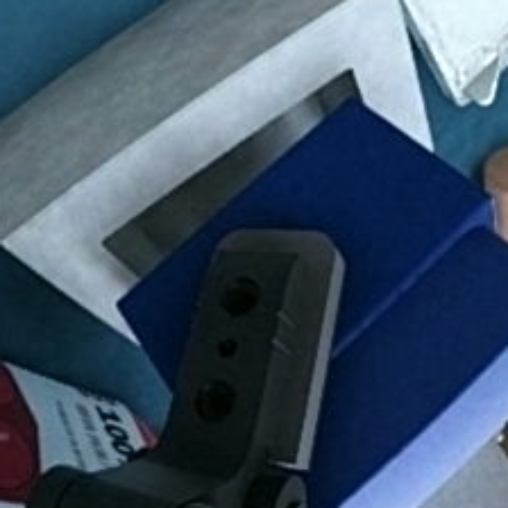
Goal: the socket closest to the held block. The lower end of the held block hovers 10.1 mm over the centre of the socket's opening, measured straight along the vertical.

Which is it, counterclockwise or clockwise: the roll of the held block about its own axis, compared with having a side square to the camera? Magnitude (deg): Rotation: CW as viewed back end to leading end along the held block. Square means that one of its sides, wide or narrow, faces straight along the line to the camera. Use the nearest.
3 deg clockwise
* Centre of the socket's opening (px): (277, 230)
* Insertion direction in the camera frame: [-0.52, -0.60, 0.62]
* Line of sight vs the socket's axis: 53 deg

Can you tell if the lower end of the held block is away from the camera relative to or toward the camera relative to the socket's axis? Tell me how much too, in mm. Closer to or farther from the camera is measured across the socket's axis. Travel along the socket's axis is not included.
0 mm

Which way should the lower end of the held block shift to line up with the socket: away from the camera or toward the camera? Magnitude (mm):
0 mm
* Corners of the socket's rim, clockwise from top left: (98, 242), (351, 65), (403, 220), (224, 349)

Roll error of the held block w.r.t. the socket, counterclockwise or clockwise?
Counterclockwise

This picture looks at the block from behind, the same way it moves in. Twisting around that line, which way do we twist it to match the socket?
Clockwise.
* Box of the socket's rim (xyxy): [98, 65, 403, 349]
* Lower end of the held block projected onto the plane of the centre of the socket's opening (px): (268, 238)

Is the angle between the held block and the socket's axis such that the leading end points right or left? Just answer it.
Left

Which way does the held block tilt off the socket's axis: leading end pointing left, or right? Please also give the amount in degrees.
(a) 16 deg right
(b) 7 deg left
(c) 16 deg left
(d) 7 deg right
b
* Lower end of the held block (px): (288, 266)
